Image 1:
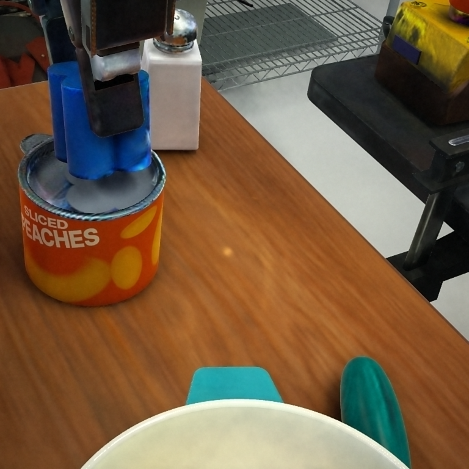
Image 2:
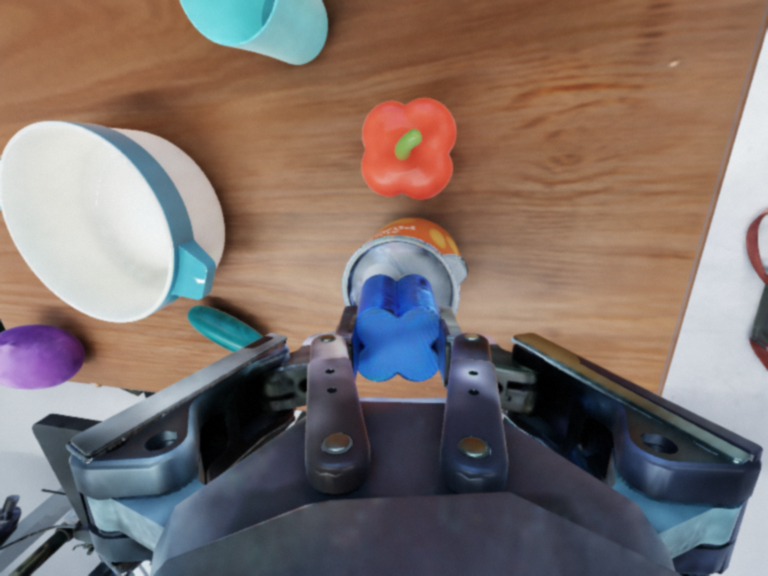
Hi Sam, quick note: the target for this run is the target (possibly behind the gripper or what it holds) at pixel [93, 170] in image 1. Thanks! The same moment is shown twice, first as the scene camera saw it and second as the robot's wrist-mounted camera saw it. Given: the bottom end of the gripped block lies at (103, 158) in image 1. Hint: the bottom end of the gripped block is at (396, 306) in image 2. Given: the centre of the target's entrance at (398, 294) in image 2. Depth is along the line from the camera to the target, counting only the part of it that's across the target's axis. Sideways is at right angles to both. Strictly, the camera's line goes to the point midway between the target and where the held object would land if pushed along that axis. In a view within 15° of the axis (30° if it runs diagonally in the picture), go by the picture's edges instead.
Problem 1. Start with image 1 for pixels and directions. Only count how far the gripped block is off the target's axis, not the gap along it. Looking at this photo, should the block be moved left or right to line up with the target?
It should be moved left.
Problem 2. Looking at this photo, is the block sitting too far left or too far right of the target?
It's sitting too far right.
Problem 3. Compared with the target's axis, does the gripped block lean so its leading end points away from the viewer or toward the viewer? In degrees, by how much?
toward, 11.2 degrees
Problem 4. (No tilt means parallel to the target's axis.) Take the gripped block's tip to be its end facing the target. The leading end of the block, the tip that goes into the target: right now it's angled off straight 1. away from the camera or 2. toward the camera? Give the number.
2
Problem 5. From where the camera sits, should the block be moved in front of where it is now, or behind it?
in front
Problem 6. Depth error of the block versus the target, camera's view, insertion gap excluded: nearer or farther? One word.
farther
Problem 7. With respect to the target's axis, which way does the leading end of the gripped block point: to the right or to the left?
right
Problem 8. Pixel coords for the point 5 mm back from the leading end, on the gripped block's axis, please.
(102, 148)
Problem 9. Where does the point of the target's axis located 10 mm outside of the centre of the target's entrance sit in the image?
(93, 152)
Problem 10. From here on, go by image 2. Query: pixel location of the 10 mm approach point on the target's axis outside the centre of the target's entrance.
(394, 301)
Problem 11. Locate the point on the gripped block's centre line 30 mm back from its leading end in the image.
(397, 334)
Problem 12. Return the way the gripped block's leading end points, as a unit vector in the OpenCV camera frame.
[0.02, -0.38, 0.92]
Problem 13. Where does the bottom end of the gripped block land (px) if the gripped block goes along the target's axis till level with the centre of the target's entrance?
(398, 302)
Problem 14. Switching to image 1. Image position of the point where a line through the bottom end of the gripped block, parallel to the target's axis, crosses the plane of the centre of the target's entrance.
(102, 168)
